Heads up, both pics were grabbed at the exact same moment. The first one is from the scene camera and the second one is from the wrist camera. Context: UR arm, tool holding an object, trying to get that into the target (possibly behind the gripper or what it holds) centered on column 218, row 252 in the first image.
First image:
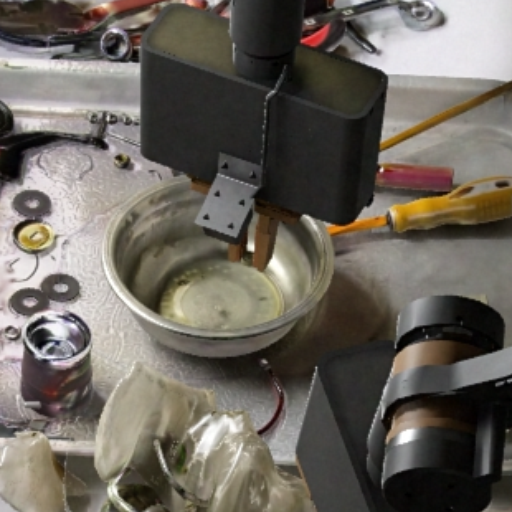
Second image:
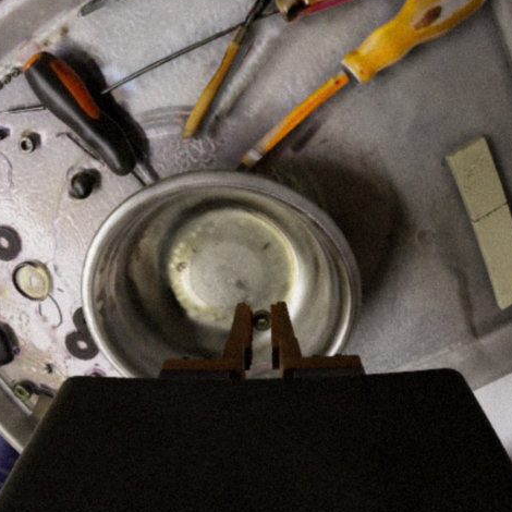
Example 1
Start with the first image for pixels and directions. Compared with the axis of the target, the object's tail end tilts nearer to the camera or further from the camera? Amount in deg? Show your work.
Leading end at (249, 261)
10 mm back along its center line: (250, 249)
If it were straight, that would be at (250, 249)
The difference has a component of 0.3 px further from the camera
At about 1.17 px/mm, that's 0.3 / 1.17 = 0.3 mm
Its tail end leans asin(0.3 / 10) = 2° that way, so its leading end points nearer to the camera
Answer: further, 2 degrees
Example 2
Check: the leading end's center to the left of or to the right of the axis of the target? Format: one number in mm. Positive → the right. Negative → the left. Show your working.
Leading end at (249, 261), target at (218, 252)
Gap along the axis ≈ 3.0 mm
Pushed straight in, it lands at (248, 264)
Its miss has a component of 31.7 px to the right
Scale that way ≈ 1.65 px/mm
Offset = 31.7 / 1.65 = 19.2 mm
Answer: 19.2
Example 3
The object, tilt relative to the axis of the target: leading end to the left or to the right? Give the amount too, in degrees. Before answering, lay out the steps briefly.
Leading end at (249, 261)
10 mm back along its center line: (250, 249)
If it were straight, that would be at (250, 249)
The difference has a component of 0.1 px to the left
At about 1.66 px/mm, that's 0.1 / 1.66 = 0.1 mm
Its tail end leans asin(0.1 / 10) = 1° that way, so its leading end points to the right
Answer: right, 1 degree
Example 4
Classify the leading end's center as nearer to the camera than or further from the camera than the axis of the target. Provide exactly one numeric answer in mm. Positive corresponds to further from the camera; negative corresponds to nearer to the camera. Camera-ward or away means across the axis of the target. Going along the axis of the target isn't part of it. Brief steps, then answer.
The first image: leading end at (249, 261), target at (218, 252)
The second image: leading end at (261, 318), target at (218, 314)
Let g be the gap along the axis, d the offset away from the first image's camera, and s the offset to the right in the first image
s ≈ 19.2 mm
In the first image it looks -4.1 mm out along the axis: 0.71 g + 0.7 d = -4.1
In the second image it looks -0.7 mm out along the axis: 0.55 g - 0.71 d - 0.44 s = -0.7
Solving: g = 2.8 mm, d = -8.7 mm
Answer: -8.7
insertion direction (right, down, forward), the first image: [-0.04, 0.69, 0.72]
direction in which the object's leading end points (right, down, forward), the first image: [-0.04, 0.71, 0.70]
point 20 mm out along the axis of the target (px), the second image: (215, 338)
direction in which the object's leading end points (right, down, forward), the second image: [0.06, -0.42, 0.90]
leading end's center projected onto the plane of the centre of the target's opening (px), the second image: (261, 315)
